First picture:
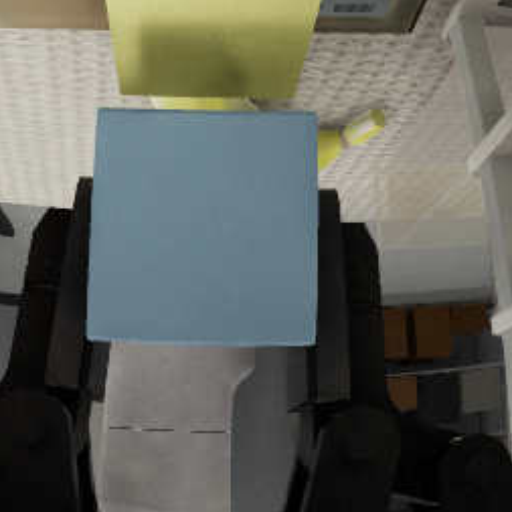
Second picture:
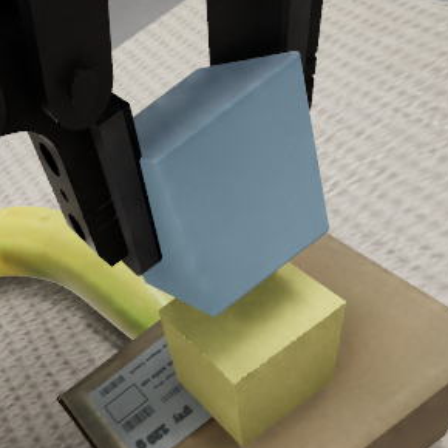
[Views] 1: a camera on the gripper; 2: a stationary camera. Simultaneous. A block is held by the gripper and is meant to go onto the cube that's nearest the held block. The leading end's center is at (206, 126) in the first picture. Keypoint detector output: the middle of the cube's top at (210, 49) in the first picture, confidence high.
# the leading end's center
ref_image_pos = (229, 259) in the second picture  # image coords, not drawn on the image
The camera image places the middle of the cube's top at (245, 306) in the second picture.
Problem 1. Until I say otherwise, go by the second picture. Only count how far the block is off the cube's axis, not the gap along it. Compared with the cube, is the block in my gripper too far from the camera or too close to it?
It's too far from the camera.
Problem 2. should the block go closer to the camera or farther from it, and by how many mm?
closer to the camera, 5 mm
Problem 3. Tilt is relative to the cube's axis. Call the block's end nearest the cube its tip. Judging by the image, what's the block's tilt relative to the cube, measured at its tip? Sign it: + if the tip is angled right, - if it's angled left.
11°
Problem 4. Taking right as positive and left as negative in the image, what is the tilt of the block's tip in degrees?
11°
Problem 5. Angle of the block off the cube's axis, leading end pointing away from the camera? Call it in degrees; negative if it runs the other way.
-15
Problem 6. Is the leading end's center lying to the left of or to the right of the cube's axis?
left
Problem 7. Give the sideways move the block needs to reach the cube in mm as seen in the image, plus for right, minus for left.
+3 mm
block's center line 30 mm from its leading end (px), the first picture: (202, 298)
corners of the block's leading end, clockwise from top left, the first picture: (96, 106), (318, 109), (290, 140), (123, 137)
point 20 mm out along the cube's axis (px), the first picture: (208, 152)
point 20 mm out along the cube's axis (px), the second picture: (240, 247)
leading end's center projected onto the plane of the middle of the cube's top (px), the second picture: (233, 295)
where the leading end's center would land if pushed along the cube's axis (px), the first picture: (208, 66)
